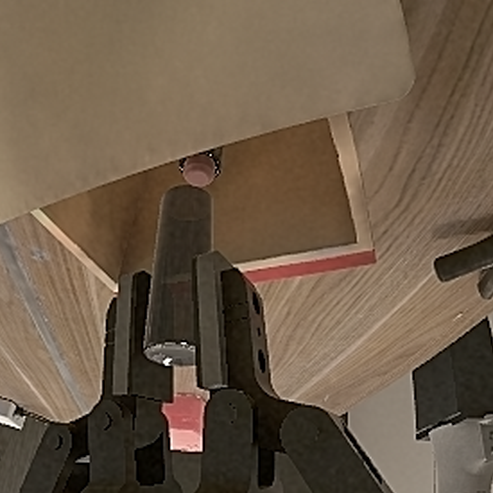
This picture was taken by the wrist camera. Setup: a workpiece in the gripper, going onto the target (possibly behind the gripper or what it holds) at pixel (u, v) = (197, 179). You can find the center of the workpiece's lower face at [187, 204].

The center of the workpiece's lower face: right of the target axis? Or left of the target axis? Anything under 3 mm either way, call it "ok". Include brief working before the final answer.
Leading end at [187, 204], target at [197, 179]
Gap along the axis ≈ 9.8 mm
Pushed straight on, it lands at [191, 185]
Its miss has a component of 5.5 px left
Scale that way ≈ 2.76 px/mm
Offset = 5.5 / 2.76 = 2.0 mm
Final answer: ok
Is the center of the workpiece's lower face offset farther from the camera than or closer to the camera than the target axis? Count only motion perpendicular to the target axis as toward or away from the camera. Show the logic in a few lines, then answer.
Leading end at [187, 204], target at [197, 179]
Gap along the axis ≈ 9.8 mm
Pushed straight on, it lands at [191, 185]
Its miss has a component of 6.9 px farther from the camera
Scale that way ≈ 1.99 px/mm
Offset = 6.9 / 1.99 = 3.5 mm
Final answer: farther
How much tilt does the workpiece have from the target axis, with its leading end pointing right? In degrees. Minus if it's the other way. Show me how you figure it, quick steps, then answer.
Leading end at [187, 204]
50 mm back along its center line: [177, 334]
If it were straight, that would be at [163, 333]
The difference has a component of 14.7 px right
At about 3.57 px/mm, that's 14.7 / 3.57 = 4.1 mm
Its back end leans asin(4.1 / 50) = 5° that way, so its leading end points left
Final answer: -5
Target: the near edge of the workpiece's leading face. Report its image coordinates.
[190, 185]
